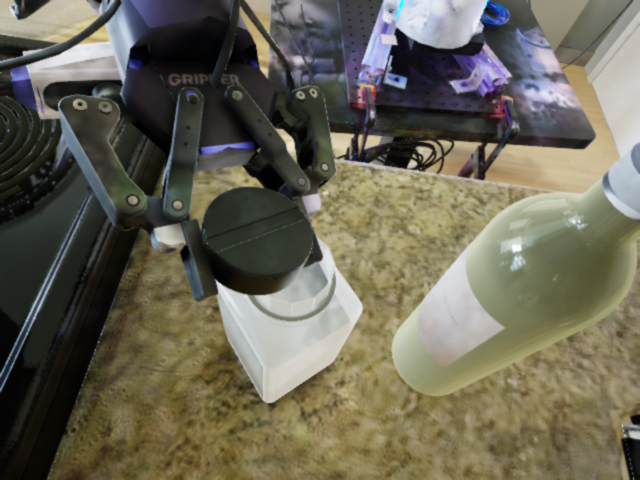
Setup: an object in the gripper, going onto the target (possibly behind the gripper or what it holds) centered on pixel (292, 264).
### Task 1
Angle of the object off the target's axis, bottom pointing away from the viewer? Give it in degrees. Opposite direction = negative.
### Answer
-7
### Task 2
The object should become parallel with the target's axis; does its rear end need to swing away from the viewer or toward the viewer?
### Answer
Toward
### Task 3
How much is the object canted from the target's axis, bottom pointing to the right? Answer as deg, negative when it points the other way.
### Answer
-12
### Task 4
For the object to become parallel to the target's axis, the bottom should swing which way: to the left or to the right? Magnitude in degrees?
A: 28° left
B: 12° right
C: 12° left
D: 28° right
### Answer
B
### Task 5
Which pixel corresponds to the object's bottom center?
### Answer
(252, 249)
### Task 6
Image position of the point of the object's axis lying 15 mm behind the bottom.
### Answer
(258, 232)
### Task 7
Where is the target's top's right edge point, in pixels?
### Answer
(335, 266)
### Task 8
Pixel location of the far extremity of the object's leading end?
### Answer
(255, 210)
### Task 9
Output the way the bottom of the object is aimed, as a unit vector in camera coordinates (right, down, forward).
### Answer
[-0.32, 0.58, 0.75]
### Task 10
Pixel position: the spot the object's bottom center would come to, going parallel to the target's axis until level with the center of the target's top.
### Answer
(253, 263)
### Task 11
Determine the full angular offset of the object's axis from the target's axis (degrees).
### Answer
14°
